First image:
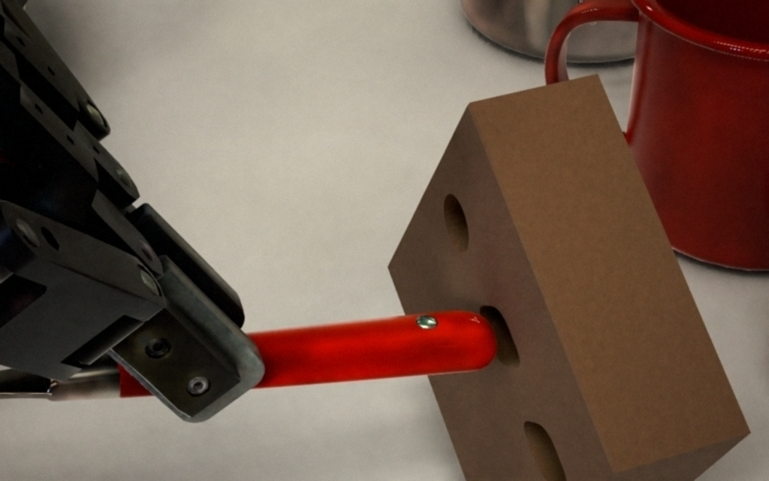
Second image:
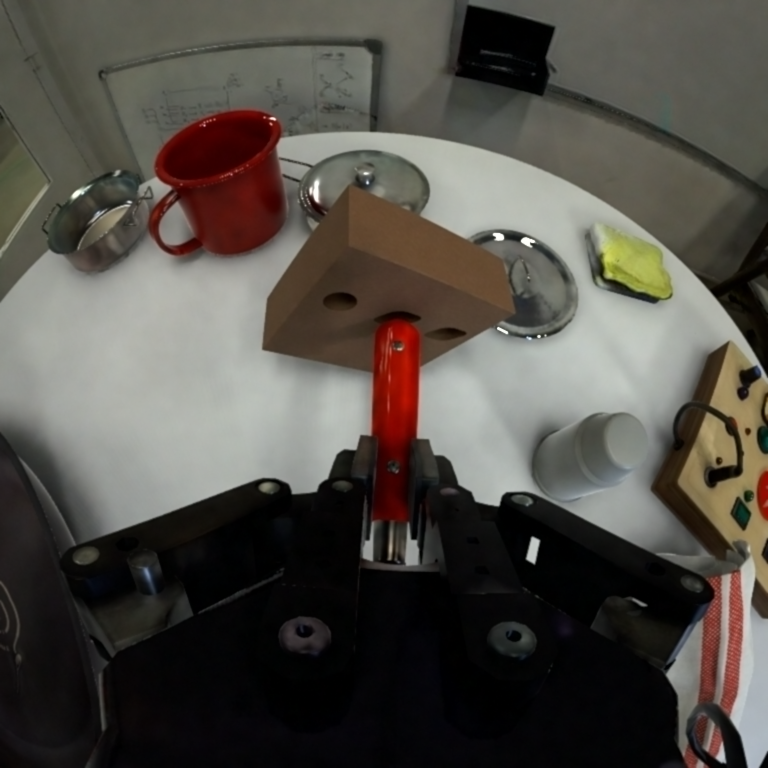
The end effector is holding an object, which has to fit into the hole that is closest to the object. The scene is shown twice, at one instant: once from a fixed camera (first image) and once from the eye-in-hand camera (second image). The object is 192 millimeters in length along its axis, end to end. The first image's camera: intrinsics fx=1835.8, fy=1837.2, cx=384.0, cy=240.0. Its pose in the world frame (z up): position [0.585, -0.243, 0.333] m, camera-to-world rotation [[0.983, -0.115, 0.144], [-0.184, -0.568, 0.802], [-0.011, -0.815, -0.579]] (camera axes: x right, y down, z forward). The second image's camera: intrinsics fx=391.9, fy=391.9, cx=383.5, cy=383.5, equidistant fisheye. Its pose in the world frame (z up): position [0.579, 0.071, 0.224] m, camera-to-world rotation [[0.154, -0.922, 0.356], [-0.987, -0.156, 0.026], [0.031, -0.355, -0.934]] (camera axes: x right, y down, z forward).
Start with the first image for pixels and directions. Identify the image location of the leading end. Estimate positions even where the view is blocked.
(494, 337)

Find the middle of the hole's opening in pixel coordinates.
(499, 336)

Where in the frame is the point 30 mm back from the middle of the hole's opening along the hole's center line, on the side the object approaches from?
(377, 369)

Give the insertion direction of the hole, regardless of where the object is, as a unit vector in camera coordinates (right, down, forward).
[0.93, -0.23, 0.30]

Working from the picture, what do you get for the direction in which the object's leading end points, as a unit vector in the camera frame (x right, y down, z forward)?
[0.95, -0.09, 0.28]

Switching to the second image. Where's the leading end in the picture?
(398, 321)

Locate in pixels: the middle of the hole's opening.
(397, 319)

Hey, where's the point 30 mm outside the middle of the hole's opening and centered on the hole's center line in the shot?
(402, 381)

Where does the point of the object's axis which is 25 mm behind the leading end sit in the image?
(396, 370)

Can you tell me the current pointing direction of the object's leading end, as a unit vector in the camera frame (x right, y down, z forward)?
[0.05, -0.89, 0.45]

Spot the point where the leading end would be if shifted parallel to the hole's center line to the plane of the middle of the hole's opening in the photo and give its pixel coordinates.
(398, 318)

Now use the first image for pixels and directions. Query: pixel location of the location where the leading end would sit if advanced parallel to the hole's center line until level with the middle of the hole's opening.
(499, 335)

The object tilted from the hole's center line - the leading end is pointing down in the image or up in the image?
down

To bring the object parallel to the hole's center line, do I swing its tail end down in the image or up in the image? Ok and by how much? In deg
8° down

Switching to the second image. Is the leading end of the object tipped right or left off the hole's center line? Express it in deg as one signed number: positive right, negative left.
5

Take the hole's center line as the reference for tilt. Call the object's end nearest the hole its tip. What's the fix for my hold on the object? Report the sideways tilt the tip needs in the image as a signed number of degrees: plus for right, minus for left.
-5°
